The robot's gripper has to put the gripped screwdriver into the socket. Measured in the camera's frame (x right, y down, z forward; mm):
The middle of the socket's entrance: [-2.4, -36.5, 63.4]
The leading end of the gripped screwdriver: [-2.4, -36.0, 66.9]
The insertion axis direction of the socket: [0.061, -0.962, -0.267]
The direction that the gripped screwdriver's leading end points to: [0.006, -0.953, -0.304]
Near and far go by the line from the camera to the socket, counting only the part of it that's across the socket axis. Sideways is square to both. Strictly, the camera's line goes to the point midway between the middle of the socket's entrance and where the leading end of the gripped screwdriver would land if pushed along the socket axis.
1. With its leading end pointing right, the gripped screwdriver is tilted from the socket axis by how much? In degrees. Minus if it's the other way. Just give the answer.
-3
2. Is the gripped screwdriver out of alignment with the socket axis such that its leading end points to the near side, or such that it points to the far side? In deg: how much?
near side, 2°
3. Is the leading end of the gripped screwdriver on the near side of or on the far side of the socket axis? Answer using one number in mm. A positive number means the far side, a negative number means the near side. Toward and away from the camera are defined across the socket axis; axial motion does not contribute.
3
